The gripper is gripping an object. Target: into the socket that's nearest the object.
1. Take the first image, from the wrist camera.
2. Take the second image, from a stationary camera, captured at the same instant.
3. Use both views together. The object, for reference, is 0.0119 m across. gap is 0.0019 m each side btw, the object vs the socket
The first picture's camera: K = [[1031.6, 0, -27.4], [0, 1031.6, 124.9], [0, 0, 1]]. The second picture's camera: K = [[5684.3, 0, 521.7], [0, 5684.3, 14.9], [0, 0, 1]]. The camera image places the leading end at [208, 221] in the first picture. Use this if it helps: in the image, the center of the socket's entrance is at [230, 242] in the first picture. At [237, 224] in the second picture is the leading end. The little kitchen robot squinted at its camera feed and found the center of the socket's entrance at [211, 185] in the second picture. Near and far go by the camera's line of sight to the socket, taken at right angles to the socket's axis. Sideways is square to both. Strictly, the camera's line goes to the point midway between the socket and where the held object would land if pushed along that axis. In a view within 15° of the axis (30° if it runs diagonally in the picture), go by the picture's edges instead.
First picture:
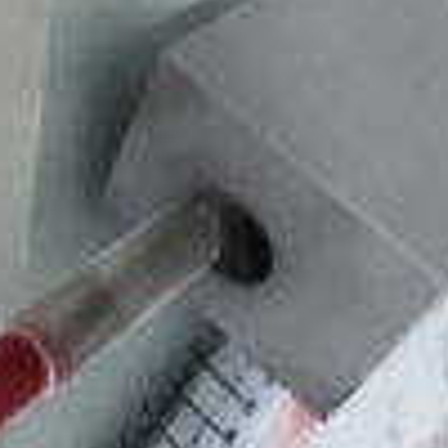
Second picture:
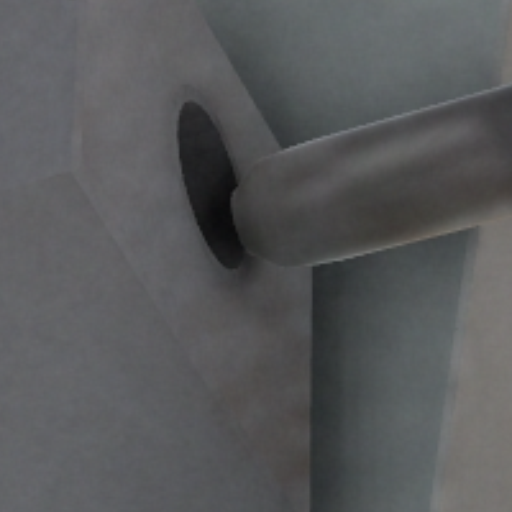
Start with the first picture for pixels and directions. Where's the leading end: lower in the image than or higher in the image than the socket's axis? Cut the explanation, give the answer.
higher

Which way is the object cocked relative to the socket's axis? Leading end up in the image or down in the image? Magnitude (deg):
0 degrees
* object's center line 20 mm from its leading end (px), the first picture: [126, 284]
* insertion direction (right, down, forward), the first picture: [0.73, -0.43, 0.53]
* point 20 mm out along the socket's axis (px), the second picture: [418, 128]
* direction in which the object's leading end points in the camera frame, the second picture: [-0.94, 0.26, 0.23]
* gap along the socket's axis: 0.7 mm
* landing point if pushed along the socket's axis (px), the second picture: [230, 225]
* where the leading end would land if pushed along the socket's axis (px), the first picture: [211, 219]
